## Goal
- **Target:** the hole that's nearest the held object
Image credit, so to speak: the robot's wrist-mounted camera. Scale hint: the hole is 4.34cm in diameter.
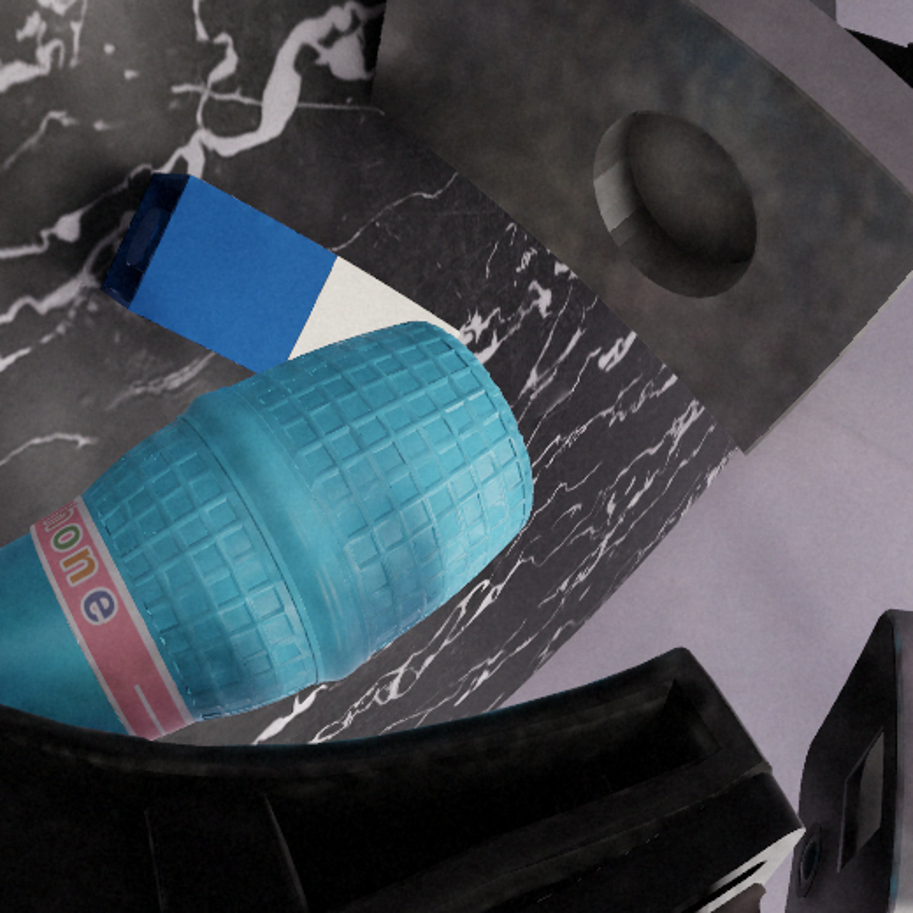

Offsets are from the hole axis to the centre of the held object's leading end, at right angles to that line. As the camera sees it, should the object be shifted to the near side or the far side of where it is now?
the far side

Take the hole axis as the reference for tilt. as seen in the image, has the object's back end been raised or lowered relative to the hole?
it's been raised.

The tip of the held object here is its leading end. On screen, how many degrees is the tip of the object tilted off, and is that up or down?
7.3°, down

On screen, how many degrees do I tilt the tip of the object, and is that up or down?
7.3°, up

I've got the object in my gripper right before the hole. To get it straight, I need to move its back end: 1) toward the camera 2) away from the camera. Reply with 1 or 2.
1

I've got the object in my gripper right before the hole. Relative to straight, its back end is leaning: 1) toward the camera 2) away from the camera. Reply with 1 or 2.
2
